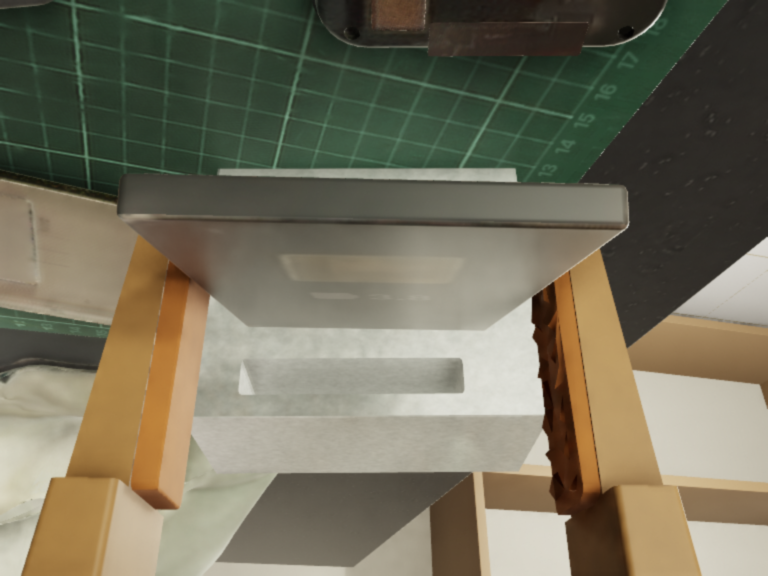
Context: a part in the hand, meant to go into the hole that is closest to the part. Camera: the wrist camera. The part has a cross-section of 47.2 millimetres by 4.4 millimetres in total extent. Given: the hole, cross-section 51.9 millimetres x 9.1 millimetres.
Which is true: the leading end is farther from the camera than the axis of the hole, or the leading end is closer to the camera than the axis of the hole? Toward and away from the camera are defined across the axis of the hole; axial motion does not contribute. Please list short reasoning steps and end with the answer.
Leading end at [366, 318], hole at [352, 375]
Gap along the axis ≈ 28.8 mm
Pushed straight in, it lands at [368, 378]
Its miss has a component of 3.9 px closer to the camera
Scale that way ≈ 3.96 px/mm
Offset = 3.9 / 3.96 = 1.0 mm
So: closer

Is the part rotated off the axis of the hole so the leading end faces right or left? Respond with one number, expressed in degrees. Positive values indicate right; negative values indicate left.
0

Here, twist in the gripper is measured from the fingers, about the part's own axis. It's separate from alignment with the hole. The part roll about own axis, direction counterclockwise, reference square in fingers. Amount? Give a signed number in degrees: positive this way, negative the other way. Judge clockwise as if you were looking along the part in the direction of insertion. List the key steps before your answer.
Across its leading end, its midline runs from [246, 316] to [485, 320]
Square in the fingers, that would run from [246, 316] to [485, 320]
So it's rolled about 0°
So: 0

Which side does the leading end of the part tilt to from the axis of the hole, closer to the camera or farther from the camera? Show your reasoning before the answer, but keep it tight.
If it were straight, the part would be seen about 29° from end-on
It's seen about 8° from end-on
Its back end leans 29 - 8 = 21° closer to the camera, so its leading end points farther from the camera
So: farther

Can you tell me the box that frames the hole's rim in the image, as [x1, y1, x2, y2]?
[237, 357, 465, 394]

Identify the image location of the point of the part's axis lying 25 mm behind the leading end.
[368, 296]

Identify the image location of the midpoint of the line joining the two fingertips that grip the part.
[370, 254]

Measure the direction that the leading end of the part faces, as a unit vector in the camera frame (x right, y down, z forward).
[-0.03, 0.18, 0.98]

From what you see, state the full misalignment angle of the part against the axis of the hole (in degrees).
21
